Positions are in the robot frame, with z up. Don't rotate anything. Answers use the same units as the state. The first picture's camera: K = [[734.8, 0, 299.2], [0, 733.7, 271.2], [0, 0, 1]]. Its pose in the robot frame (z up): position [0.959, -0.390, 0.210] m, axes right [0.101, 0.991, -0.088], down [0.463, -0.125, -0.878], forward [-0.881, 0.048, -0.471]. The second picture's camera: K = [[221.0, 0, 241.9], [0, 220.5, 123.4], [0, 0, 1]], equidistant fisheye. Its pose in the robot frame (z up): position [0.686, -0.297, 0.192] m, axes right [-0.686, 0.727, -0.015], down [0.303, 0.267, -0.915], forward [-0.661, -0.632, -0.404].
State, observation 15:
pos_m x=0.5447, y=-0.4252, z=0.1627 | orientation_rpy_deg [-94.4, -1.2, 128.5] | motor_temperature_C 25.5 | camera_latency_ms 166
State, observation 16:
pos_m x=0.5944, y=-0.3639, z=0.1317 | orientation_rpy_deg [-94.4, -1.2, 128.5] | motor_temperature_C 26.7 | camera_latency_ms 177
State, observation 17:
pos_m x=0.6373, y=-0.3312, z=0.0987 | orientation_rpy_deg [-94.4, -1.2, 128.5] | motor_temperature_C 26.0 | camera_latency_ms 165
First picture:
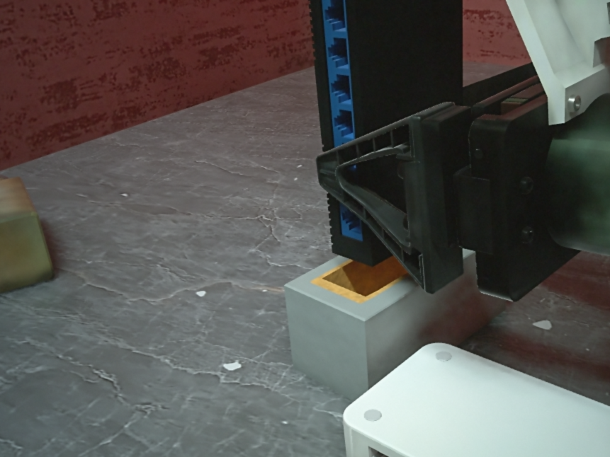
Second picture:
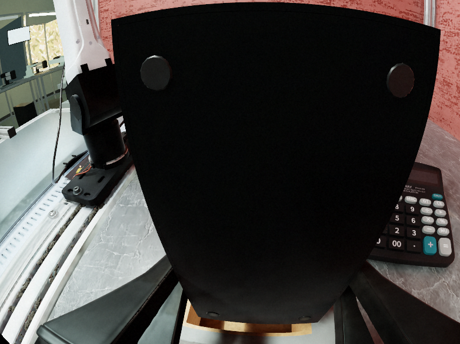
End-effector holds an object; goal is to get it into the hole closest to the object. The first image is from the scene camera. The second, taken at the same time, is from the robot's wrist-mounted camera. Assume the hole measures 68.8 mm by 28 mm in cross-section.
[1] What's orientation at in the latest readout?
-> [-94.4, -1.2, 128.5]

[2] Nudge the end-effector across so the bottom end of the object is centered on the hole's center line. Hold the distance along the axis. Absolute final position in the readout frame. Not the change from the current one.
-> x=0.6440, y=-0.3361, z=0.0987

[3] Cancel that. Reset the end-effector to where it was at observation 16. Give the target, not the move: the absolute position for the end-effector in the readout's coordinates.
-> x=0.5944, y=-0.3639, z=0.1317
